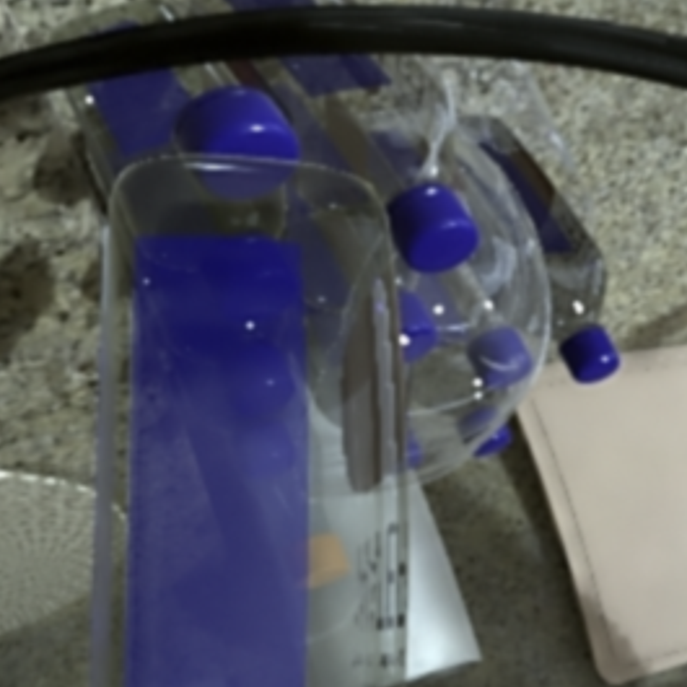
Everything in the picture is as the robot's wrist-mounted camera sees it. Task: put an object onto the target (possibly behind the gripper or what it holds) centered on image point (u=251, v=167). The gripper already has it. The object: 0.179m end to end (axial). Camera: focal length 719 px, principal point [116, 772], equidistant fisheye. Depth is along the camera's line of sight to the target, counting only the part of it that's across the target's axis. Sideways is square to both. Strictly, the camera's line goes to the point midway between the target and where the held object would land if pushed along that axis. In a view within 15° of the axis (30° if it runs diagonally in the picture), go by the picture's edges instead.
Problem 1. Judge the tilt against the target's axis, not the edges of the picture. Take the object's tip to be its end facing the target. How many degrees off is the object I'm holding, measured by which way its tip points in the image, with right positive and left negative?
20°

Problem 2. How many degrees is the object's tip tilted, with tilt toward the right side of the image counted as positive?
20°

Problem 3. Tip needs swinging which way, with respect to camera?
Away from the camera.

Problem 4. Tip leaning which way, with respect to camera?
Toward the camera.

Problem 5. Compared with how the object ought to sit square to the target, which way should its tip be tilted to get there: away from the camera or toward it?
Away from the camera

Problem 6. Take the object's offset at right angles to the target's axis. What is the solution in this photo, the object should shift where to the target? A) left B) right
B
